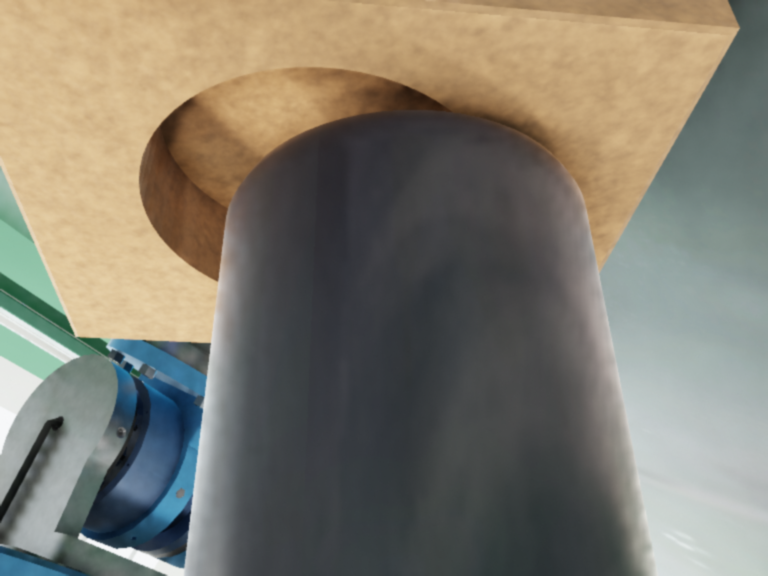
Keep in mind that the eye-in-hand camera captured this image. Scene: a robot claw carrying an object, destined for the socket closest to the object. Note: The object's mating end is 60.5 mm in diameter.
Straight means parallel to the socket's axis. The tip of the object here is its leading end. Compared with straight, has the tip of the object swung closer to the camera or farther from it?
closer
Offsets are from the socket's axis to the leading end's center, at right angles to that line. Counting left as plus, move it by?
14.5 mm
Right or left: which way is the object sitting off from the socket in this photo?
right
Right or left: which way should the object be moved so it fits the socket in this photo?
left
